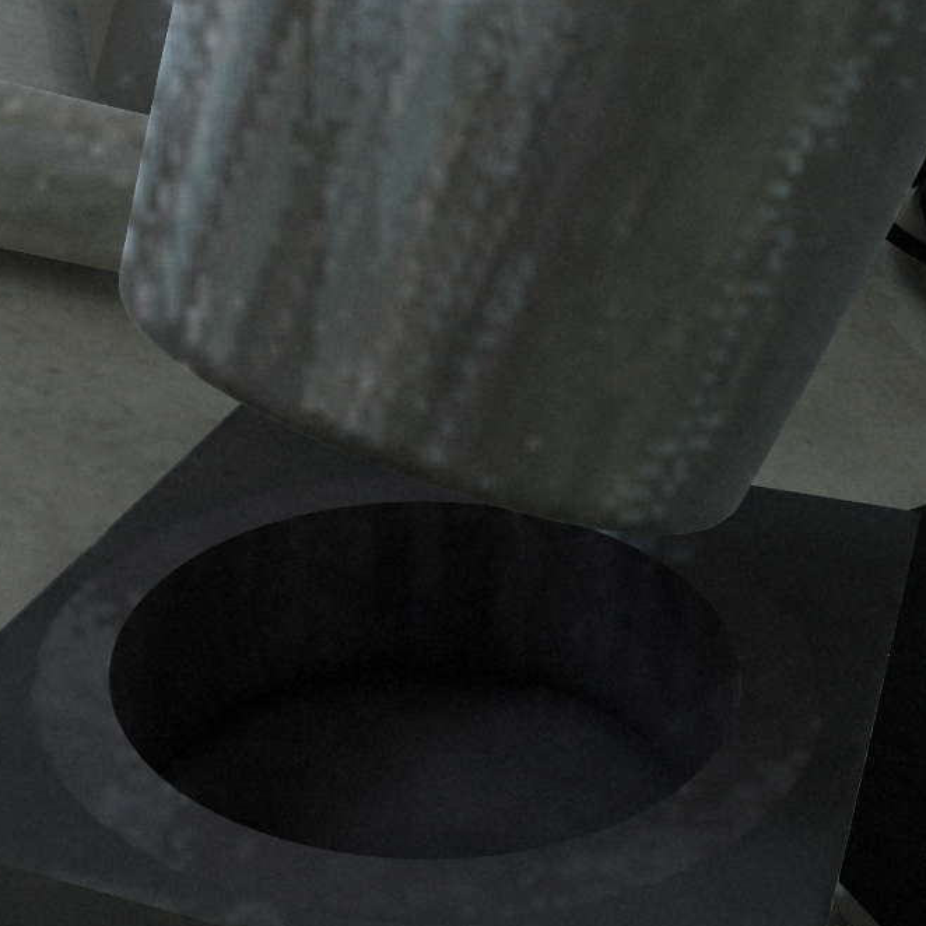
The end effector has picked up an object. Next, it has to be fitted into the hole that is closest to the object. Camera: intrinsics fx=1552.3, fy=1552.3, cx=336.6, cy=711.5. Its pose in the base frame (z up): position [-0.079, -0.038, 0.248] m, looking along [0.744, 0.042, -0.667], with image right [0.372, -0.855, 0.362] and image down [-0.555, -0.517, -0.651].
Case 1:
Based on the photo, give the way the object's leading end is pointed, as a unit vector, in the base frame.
[-0.30, -0.15, -0.94]
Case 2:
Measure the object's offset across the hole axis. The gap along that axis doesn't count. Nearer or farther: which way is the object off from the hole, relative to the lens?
Farther
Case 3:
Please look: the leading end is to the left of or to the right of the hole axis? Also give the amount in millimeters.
0.0 mm
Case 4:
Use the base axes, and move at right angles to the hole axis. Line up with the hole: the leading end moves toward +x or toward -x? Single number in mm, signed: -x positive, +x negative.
0.7
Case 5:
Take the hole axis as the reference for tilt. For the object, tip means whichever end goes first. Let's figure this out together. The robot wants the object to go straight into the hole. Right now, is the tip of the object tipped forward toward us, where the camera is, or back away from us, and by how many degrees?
Forward toward us, 12 degrees.
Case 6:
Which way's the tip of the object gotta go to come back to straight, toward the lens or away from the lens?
Away
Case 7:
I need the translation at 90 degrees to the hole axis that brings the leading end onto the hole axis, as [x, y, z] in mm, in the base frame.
[-0.7, -0.2, 0.1]
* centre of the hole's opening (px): (422, 651)
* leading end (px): (424, 404)
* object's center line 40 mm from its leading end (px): (545, 75)
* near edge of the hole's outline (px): (419, 859)
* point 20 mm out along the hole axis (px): (423, 523)
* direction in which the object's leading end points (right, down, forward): [-0.32, 0.86, 0.40]
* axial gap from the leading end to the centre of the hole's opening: 36.4 mm
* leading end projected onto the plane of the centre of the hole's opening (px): (422, 648)
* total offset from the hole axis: 0.7 mm
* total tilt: 23°
